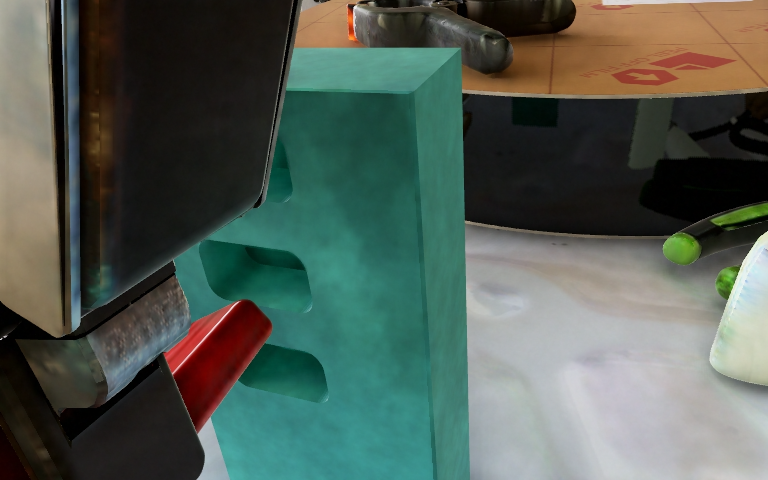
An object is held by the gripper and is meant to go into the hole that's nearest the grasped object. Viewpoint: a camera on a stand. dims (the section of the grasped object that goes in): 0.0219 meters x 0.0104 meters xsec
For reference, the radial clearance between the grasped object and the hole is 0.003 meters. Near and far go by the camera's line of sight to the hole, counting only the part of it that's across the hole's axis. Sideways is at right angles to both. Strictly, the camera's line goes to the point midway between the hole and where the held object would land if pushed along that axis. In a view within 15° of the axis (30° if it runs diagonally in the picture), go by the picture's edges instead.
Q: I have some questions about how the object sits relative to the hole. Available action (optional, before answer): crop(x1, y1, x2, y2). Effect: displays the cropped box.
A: crop(120, 140, 410, 430)
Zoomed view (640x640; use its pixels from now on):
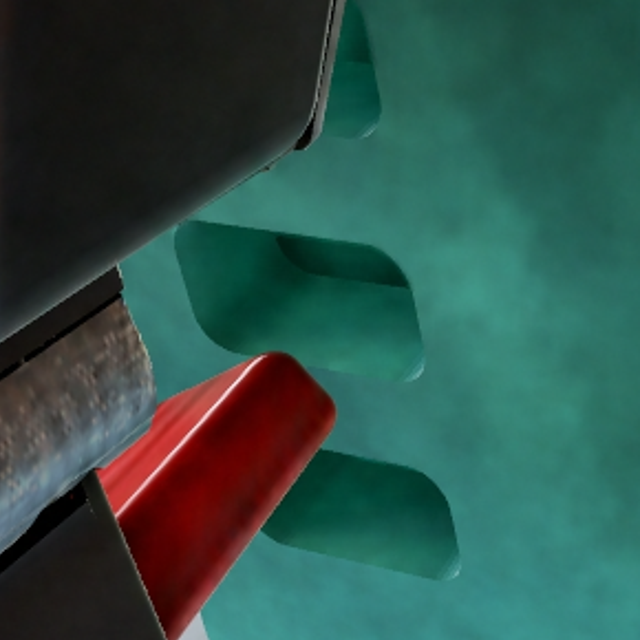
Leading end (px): [254, 401]
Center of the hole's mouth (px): [297, 301]
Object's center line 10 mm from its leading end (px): [196, 473]
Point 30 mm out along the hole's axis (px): [107, 493]
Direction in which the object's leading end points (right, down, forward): [0.33, -0.55, 0.77]
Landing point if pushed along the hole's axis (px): [316, 334]

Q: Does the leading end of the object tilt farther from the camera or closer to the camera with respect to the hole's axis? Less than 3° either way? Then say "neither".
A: neither

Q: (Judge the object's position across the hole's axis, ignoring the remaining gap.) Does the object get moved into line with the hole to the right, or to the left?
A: left

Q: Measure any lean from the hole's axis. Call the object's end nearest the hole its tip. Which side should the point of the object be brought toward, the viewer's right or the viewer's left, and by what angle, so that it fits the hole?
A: The viewer's right, 4°

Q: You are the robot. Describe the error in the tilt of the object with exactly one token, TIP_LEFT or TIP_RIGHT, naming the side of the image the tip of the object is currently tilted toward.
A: TIP_LEFT

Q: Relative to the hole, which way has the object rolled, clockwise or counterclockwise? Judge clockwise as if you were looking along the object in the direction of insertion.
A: Counterclockwise

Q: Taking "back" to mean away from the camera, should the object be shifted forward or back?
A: forward

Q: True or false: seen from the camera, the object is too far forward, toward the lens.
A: False

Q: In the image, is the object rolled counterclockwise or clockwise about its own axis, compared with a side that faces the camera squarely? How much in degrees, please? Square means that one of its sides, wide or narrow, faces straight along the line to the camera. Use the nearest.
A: 17° clockwise
